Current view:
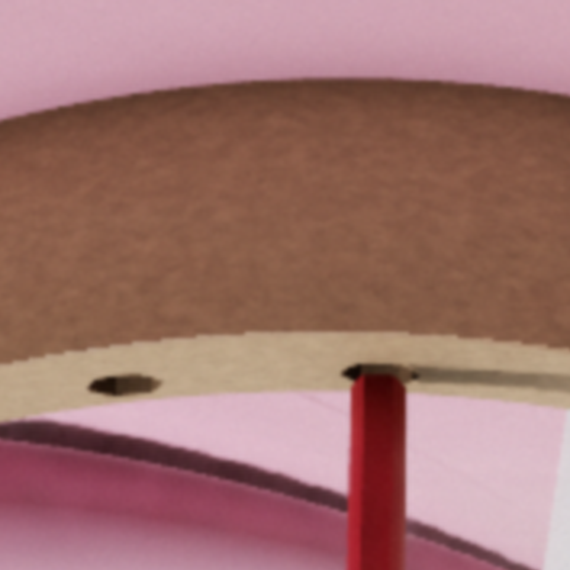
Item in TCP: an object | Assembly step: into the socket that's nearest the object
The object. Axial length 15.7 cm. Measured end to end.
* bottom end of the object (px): (378, 387)
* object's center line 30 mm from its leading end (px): (376, 535)
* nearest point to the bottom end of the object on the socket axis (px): (379, 389)
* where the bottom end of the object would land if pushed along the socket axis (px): (379, 371)
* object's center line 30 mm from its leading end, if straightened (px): (374, 551)
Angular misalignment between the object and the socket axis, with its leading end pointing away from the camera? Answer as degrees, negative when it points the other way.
18
